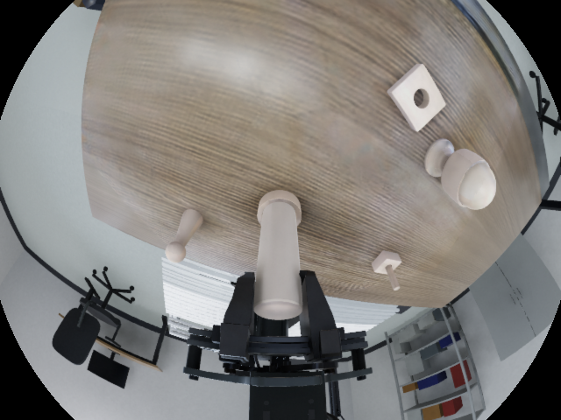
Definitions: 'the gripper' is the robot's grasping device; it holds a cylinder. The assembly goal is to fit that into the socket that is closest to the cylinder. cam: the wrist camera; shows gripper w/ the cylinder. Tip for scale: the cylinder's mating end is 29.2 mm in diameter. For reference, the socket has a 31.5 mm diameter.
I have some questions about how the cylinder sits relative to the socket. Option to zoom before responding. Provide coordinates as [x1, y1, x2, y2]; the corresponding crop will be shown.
[170, 190, 380, 400]
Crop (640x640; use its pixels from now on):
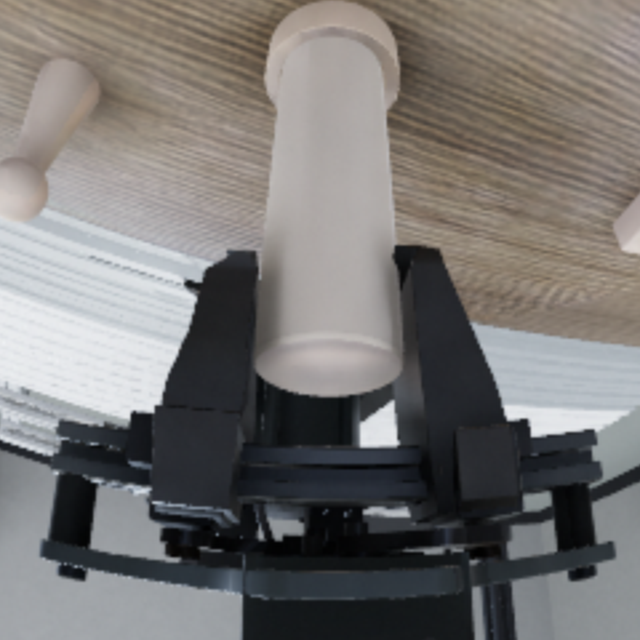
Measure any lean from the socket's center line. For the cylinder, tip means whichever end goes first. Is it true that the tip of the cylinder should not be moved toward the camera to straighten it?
Yes
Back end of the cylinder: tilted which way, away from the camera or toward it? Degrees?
Away from the camera, 2°
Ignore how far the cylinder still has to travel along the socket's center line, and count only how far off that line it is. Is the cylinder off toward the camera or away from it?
toward
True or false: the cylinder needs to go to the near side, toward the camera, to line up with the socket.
False
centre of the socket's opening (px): (332, 83)
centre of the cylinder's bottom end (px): (331, 76)
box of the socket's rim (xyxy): [279, 39, 385, 122]
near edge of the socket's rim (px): (333, 39)
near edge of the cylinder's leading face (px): (332, 35)
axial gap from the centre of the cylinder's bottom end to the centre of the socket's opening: 4 mm
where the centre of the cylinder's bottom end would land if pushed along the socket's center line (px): (332, 68)
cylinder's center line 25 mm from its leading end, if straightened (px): (330, 135)
